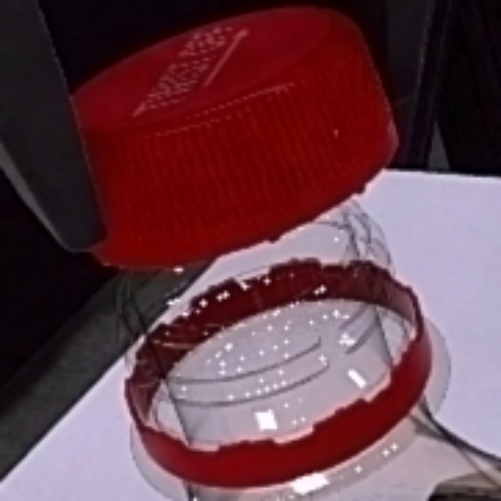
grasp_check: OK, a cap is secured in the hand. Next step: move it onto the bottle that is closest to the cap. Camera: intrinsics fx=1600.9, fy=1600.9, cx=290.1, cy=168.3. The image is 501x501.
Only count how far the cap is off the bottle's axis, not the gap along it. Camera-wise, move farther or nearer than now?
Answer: Farther
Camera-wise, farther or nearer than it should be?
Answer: Nearer
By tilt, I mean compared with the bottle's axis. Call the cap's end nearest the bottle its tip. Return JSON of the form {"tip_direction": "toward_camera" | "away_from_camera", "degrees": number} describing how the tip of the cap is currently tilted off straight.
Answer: {"tip_direction": "toward_camera", "degrees": 7}
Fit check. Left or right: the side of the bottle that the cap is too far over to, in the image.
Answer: Right
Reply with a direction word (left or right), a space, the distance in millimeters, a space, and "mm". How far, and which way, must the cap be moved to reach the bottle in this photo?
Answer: left 2 mm
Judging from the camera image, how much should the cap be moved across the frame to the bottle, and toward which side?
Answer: 2 mm toward the left
